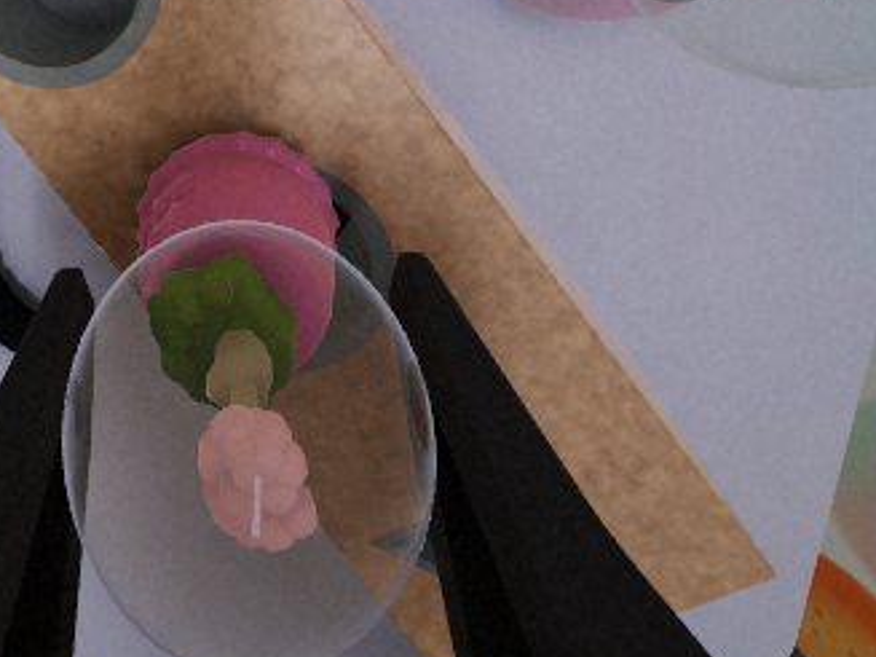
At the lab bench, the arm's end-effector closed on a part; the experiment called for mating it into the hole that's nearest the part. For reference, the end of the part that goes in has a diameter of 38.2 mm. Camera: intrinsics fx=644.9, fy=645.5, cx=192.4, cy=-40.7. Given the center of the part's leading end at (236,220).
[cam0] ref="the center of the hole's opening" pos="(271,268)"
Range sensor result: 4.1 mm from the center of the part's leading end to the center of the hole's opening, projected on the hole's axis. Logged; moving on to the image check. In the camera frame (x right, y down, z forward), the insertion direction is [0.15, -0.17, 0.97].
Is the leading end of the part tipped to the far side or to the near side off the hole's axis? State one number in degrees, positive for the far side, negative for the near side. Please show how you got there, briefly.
If it were straight, the part would be seen about 32° from end-on
It's seen about 32° from end-on
Its rear end leans 32 - 32 = 0°
Final answer: 0

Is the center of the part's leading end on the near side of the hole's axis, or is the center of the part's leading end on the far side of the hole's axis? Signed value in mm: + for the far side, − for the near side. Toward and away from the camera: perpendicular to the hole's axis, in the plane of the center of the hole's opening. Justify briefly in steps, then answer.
Leading end at (236,220), hole at (271,268)
Gap along the axis ≈ 4.1 mm
Pushed straight in, it lands at (238,208)
Its miss has a component of 53.8 px to the near side
Scale that way ≈ 4.56 px/mm
Offset = 53.8 / 4.56 = 11.8 mm
Final answer: -11.8

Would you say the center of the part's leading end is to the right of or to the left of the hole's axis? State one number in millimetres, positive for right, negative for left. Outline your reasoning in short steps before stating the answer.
Leading end at (236,220), hole at (271,268)
Gap along the axis ≈ 4.1 mm
Pushed straight in, it lands at (238,208)
Its miss has a component of 39.0 px left
Scale that way ≈ 5.09 px/mm
Offset = 39.0 / 5.09 = 7.7 mm
Final answer: -7.7

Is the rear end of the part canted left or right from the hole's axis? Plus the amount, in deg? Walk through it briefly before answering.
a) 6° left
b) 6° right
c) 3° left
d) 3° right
Leading end at (236,220)
50 mm back along its center line: (246,465)
If it were straight, that would be at (200,465)
The difference has a component of 46.7 px right
At about 8.76 px/mm, that's 46.7 / 8.76 = 5.3 mm
Its rear end leans asin(5.3 / 50) = 6° that way, so its leading end points left
Final answer: b
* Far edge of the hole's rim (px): (263,352)
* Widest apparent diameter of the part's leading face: 196 px
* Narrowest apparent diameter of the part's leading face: 178 px
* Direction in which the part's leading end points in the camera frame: [0.04, -0.17, 0.99]
